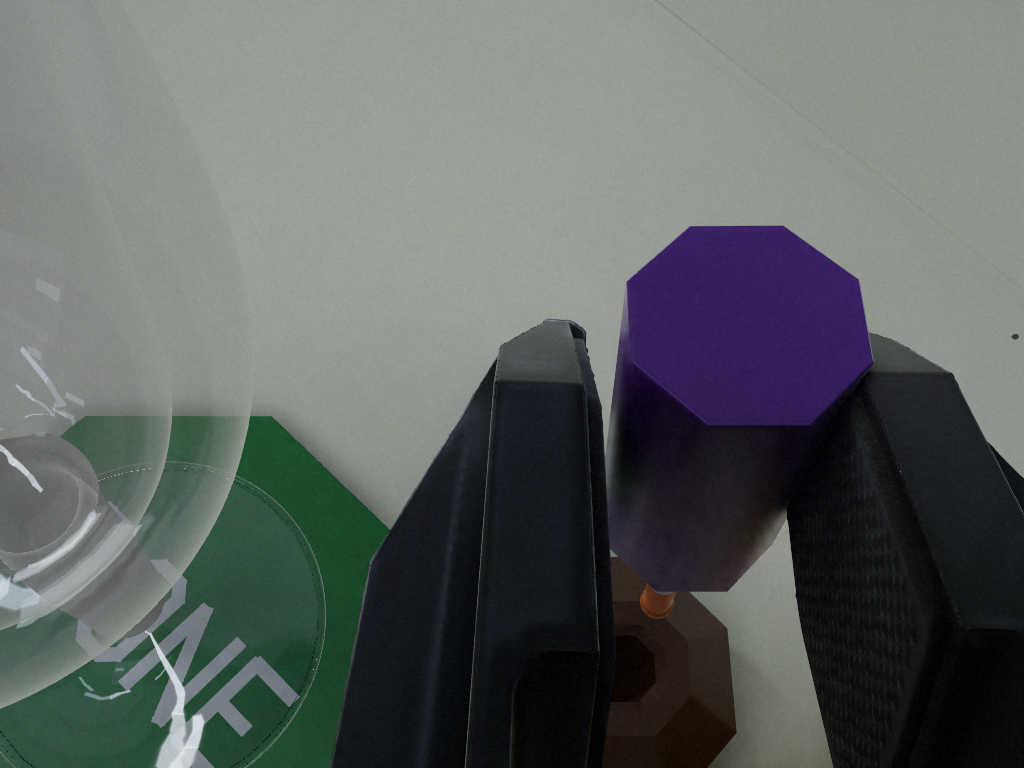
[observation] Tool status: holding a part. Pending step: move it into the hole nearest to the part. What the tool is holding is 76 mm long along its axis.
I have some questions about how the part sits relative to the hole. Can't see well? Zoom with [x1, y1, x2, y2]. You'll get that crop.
[530, 490, 770, 730]
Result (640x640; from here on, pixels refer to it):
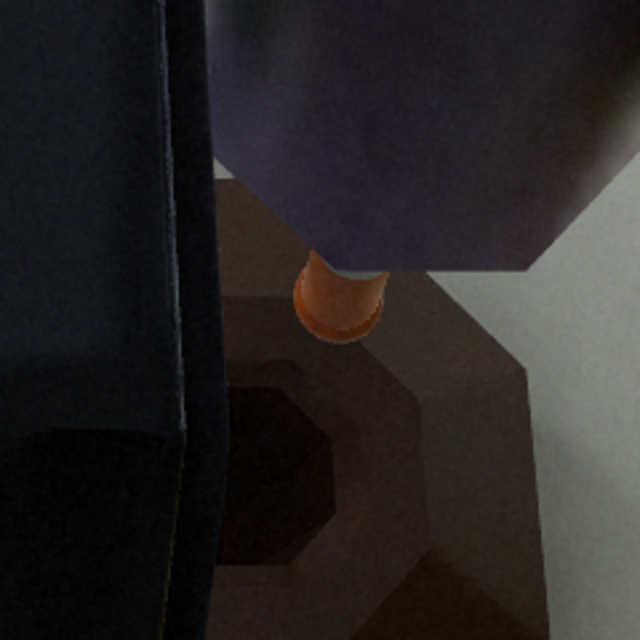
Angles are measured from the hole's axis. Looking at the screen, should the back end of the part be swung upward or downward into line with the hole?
downward
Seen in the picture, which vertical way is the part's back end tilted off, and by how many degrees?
Up, 3.8°
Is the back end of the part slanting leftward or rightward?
It slants leftward.
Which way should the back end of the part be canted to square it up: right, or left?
It should be canted right.
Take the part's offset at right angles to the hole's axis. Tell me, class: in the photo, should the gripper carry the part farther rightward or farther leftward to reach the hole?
It should carry it farther rightward.
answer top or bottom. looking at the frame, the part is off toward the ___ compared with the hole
top
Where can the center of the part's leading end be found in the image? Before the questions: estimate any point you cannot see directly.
[334, 310]
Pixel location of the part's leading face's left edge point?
[293, 311]
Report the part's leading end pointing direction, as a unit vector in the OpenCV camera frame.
[0.03, 0.47, 0.88]
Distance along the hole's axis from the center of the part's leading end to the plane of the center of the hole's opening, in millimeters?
32.2 mm
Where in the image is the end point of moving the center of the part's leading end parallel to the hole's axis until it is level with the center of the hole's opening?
[217, 422]
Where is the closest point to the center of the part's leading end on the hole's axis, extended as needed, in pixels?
[377, 367]
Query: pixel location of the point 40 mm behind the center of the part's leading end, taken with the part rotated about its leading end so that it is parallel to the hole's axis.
[565, 87]
